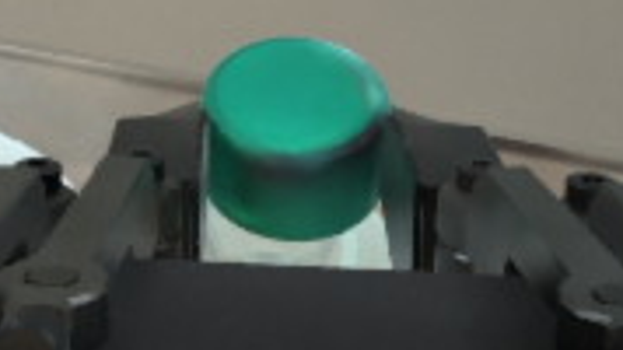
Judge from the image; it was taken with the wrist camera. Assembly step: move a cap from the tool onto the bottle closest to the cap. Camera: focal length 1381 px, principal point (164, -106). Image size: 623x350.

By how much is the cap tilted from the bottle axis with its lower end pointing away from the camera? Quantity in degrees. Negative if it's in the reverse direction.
-15
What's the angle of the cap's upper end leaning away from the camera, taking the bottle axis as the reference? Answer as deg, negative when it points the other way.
15
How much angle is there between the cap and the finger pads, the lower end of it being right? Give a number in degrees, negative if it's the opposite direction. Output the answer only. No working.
-1
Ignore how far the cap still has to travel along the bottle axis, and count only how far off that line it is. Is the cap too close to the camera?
No.
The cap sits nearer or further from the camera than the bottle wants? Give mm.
Further, 2 mm.
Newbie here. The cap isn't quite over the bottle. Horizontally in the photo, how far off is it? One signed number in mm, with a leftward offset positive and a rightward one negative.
-4 mm
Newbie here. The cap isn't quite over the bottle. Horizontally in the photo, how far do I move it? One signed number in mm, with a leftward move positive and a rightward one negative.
+4 mm
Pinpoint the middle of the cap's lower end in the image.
(291, 171)
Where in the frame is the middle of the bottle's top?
(267, 198)
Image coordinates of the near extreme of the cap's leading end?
(291, 243)
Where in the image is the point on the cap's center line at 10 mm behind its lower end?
(294, 128)
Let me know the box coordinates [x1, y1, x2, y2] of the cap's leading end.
[199, 106, 384, 243]
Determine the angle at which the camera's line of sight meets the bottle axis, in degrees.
27
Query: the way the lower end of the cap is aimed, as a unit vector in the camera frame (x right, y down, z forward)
[0.01, 0.81, 0.58]
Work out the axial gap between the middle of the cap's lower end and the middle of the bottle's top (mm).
6
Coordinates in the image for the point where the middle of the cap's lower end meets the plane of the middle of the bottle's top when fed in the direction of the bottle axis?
(290, 188)
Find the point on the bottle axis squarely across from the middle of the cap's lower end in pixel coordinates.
(267, 181)
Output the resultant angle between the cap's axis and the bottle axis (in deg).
15
